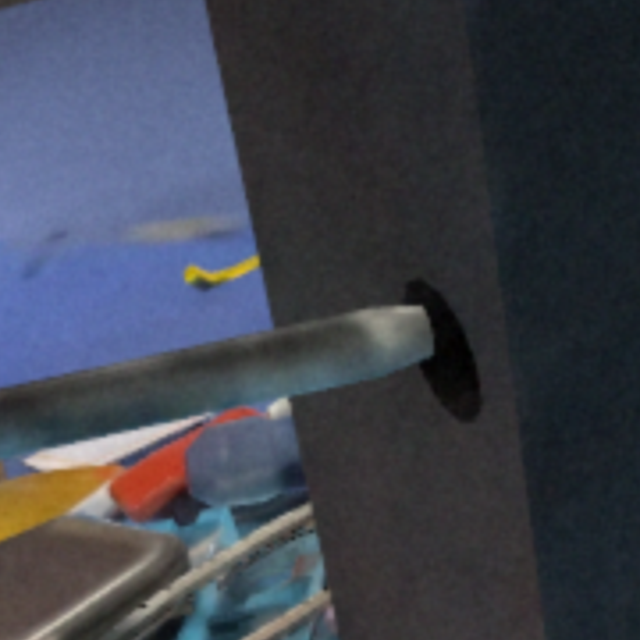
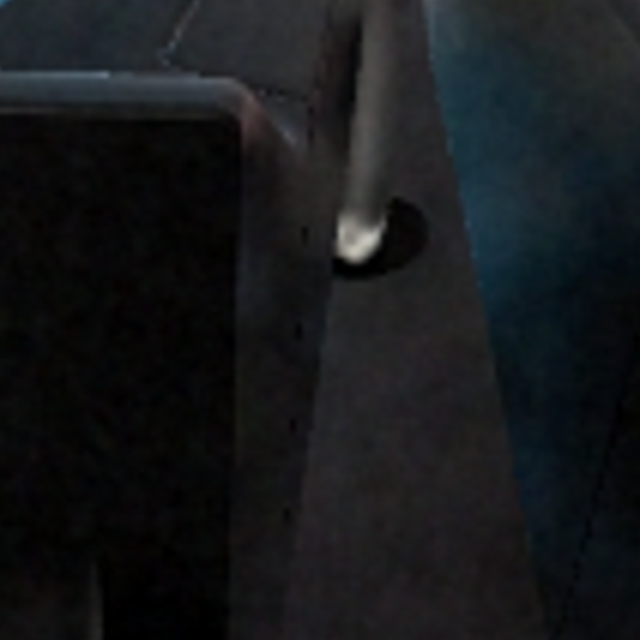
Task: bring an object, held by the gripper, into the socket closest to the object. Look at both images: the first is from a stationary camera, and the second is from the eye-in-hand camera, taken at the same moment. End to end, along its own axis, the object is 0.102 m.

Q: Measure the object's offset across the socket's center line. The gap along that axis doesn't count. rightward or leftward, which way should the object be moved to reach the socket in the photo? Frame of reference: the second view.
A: rightward
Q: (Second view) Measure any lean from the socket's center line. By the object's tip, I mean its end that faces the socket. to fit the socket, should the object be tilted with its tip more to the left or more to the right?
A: right
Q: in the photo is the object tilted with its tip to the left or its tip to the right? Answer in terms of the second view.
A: left
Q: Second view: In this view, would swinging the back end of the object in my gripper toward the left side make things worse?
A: No
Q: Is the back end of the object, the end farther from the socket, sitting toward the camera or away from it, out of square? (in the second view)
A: Toward the camera
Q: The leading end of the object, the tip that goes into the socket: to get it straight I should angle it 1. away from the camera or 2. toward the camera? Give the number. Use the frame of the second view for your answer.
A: 2
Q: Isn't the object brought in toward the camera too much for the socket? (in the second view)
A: Yes
